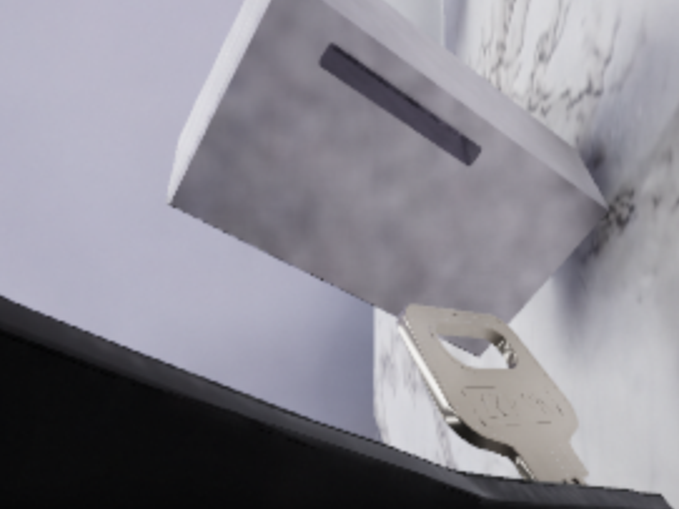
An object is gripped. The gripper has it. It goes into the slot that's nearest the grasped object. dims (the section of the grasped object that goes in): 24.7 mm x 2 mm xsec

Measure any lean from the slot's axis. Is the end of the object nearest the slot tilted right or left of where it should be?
left

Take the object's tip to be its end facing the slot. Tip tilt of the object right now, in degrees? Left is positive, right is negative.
+18°

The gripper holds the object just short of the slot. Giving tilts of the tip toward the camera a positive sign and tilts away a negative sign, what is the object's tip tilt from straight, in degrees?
+24°

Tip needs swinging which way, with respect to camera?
Away from the camera.

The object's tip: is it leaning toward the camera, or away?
toward

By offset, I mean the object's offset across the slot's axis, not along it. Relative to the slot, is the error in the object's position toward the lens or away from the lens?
Away from the lens

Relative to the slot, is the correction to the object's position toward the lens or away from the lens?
Toward the lens
